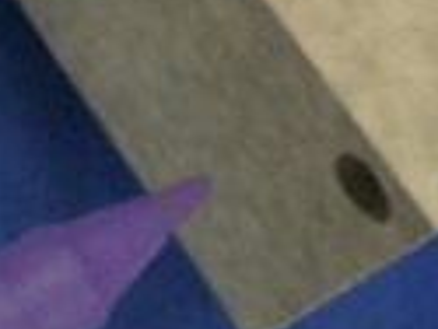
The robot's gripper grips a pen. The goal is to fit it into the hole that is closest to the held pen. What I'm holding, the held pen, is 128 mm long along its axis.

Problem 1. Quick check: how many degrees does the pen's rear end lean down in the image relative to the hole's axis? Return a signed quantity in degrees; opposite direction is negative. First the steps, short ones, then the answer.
Leading end at (210, 179)
20 mm back along its center line: (66, 275)
If it were straight, that would be at (61, 266)
The difference has a component of 10.8 px down in the image
At about 9.13 px/mm, that's 10.8 / 9.13 = 1.2 mm
Its rear end leans asin(1.2 / 20) = 3° that way, so its leading end points up in the image
Answer: +3
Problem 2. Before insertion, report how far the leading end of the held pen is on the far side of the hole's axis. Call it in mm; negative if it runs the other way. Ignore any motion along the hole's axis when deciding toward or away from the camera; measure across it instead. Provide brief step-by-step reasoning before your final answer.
Leading end at (210, 179), hole at (362, 187)
Gap along the axis ≈ 10.3 mm
Pushed straight in, it lands at (285, 136)
Its miss has a component of 35.2 px away from the camera
Scale that way ≈ 3.84 px/mm
Offset = 35.2 / 3.84 = 9.2 mm
Answer: +9.2
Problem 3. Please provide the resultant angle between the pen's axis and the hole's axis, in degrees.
3 deg
